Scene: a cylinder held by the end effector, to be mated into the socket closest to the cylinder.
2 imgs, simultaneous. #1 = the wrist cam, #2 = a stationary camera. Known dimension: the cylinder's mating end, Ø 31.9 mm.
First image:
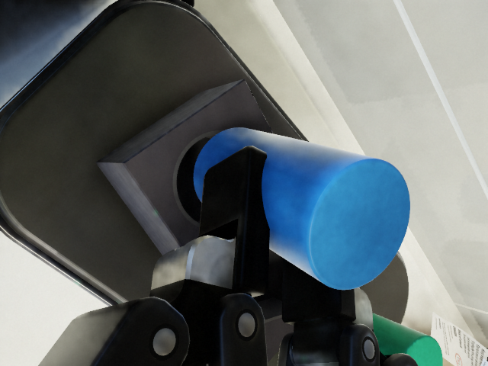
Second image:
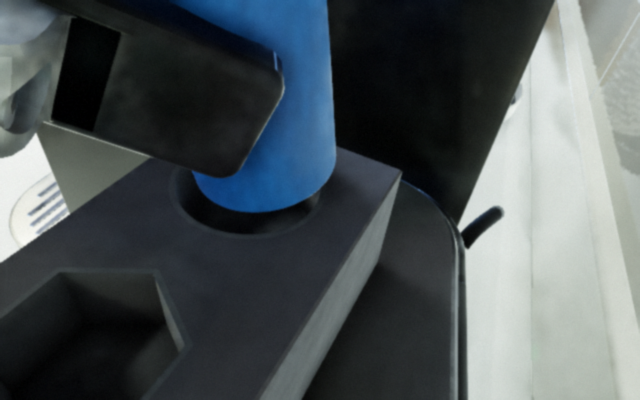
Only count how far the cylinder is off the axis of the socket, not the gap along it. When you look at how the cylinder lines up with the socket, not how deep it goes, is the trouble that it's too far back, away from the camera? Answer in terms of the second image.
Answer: No

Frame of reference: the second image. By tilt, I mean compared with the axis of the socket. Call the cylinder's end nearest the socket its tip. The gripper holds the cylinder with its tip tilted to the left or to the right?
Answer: The tip is tilted to the right.

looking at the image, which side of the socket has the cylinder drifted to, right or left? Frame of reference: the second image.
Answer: right

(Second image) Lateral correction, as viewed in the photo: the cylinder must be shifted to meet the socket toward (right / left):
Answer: Left

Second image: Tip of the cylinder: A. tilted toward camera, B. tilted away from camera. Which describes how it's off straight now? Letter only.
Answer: B
